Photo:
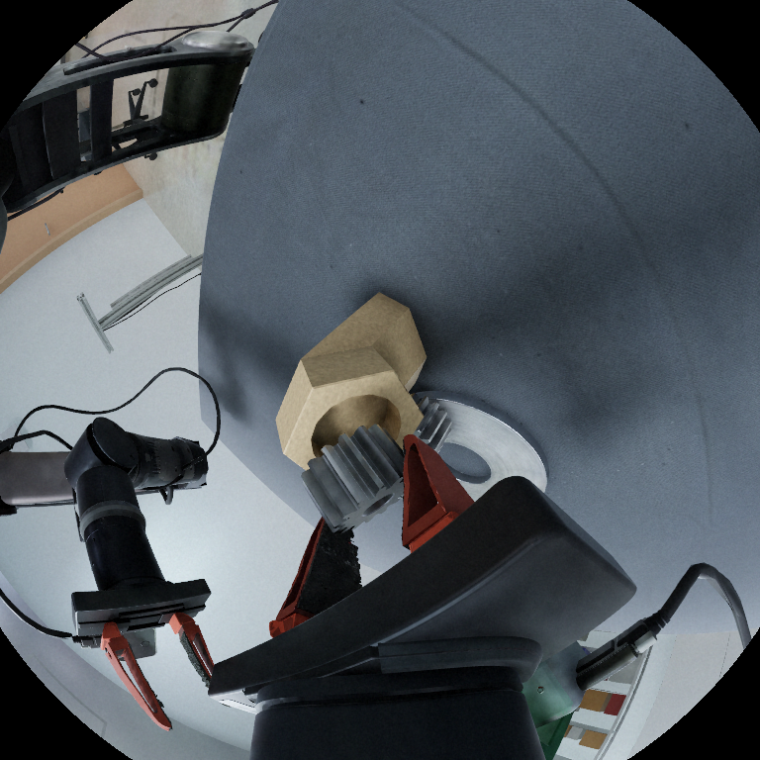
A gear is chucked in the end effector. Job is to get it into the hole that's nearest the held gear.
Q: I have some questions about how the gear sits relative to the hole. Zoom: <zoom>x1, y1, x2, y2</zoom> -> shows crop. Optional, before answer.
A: <zoom>230, 340, 460, 570</zoom>
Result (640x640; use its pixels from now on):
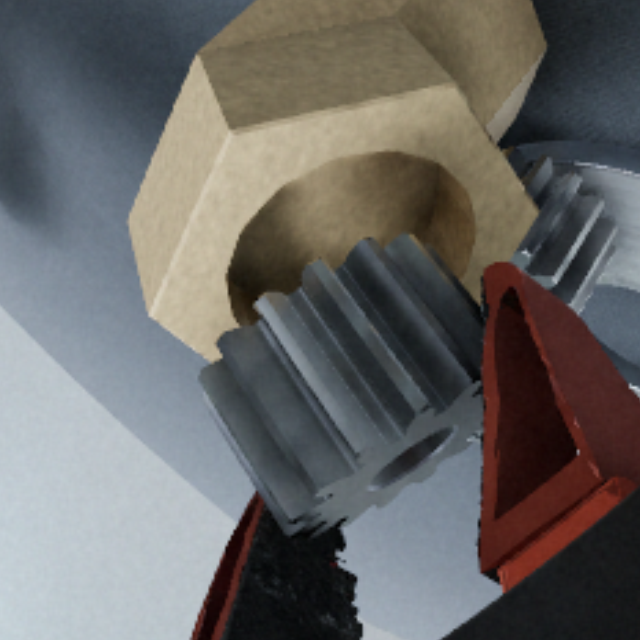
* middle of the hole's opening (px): (356, 265)
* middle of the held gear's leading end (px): (318, 326)
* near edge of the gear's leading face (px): (294, 270)
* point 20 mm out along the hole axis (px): (402, 348)
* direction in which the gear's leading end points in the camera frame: [-0.57, -0.66, 0.49]
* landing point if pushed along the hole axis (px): (301, 287)
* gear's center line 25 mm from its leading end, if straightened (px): (377, 448)

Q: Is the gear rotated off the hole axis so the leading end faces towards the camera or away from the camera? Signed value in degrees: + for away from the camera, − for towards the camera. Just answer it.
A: -21

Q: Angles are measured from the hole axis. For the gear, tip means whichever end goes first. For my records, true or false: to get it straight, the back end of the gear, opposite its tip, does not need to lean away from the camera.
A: True

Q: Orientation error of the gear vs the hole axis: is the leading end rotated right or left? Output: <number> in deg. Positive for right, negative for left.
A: -8

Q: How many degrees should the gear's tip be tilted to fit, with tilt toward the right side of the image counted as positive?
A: 8°
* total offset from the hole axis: 9.7 mm
